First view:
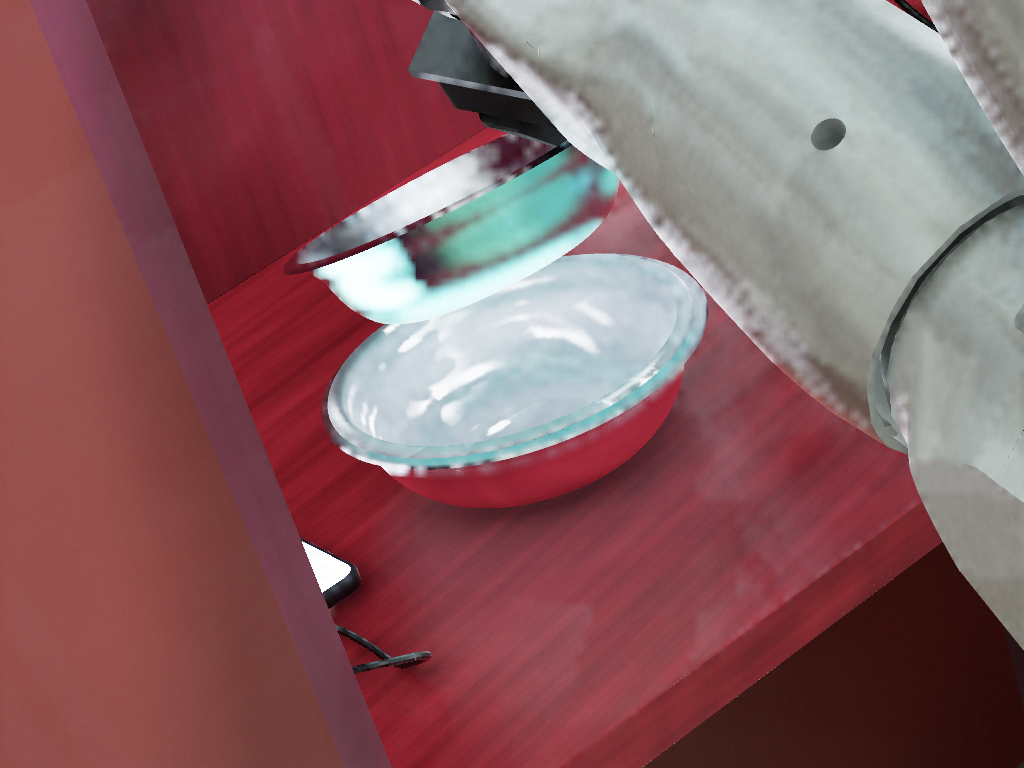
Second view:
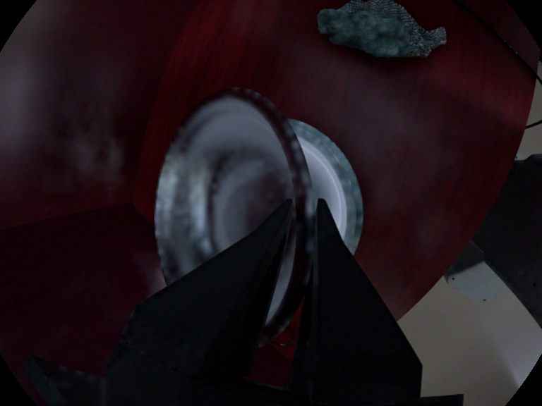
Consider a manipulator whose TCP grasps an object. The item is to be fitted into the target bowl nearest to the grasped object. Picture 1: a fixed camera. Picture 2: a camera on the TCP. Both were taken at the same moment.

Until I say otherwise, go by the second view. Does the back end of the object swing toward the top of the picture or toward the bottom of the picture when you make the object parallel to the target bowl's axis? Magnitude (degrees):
down, 14.6 degrees
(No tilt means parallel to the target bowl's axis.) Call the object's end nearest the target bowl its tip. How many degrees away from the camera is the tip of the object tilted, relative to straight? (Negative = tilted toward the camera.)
-10.3°
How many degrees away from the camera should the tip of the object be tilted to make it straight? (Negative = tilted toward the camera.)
10.3°
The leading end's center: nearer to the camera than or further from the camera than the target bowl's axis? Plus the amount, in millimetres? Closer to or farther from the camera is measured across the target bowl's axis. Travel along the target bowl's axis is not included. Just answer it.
nearer, 8 mm
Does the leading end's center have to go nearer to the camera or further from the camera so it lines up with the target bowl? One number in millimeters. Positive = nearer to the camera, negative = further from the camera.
-8
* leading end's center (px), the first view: [500, 272]
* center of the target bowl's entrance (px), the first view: [507, 348]
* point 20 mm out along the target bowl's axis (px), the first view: [495, 311]
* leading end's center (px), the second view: [246, 219]
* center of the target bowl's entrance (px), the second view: [261, 213]
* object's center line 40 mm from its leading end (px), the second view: [203, 220]
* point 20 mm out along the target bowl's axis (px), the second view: [250, 217]
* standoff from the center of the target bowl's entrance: 38 mm
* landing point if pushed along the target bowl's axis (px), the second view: [268, 210]
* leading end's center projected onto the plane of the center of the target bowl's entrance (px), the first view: [524, 343]
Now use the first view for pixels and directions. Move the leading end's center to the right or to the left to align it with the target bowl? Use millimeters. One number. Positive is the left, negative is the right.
8
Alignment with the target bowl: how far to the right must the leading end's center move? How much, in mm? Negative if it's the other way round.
-8
